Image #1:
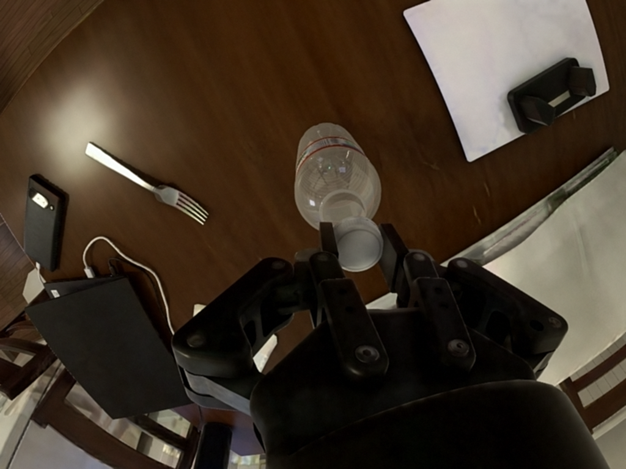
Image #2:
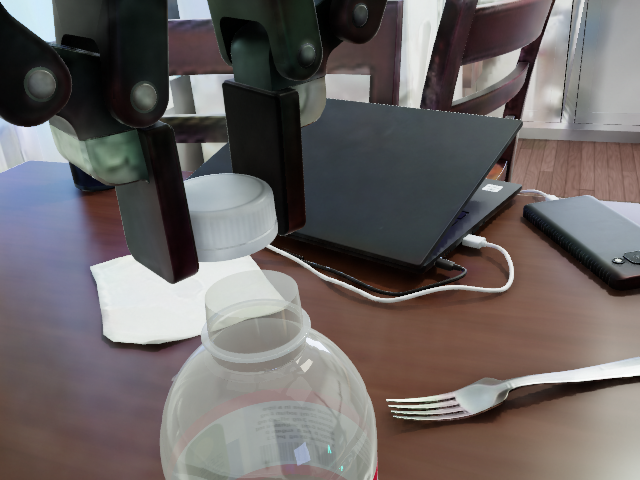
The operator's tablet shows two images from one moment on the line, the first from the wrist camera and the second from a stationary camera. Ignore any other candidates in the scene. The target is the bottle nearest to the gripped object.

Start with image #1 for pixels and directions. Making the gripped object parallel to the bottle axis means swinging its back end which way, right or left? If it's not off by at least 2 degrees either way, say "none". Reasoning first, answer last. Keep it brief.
Leading end at (354, 239)
10 mm back along its center line: (357, 248)
If it were straight, that would be at (357, 249)
The difference has a component of 0.3 px right
At about 1.92 px/mm, that's 0.3 / 1.92 = 0.2 mm
Its back end leans asin(0.2 / 10) = 1° that way, so its leading end points left
=> none
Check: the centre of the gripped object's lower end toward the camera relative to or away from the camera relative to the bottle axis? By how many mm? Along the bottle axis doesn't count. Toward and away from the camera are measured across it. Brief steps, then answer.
Image #1: leading end at (354, 239), bottle at (345, 219)
Image #2: leading end at (221, 235), bottle at (251, 292)
Let g be the gap along the axis, d the offset away from image #1's camera, and s the offset to the right in image #1
s ≈ 2.3 mm
In image #1 it looks 12.1 mm out along the axis: 0.44 g + 0.9 d - 0.01 s = 12.1
In image #2 it looks 15.2 mm out along the axis: 0.87 g + 0.31 d - 0.39 s = 15.2
Solving: g = 16.6 mm, d = 5.4 mm
=> away, 5.4 mm
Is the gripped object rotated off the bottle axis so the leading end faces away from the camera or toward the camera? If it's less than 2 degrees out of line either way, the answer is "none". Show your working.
If it were straight, the gripped object would be seen about 30° from end-on
It's seen about 29° from end-on
Its back end leans 30 - 29 = 1° toward the camera, so its leading end points away from the camera
=> none
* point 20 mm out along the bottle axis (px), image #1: (349, 235)
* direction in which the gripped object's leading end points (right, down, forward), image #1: [-0.03, -0.45, 0.89]
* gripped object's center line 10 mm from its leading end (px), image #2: (216, 198)
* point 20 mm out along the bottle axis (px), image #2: (242, 222)
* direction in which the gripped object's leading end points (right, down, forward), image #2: [0.05, 0.89, 0.45]
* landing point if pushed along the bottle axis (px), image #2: (229, 292)
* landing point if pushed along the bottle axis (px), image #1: (351, 226)
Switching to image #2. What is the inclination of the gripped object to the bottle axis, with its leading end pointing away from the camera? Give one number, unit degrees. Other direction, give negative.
1
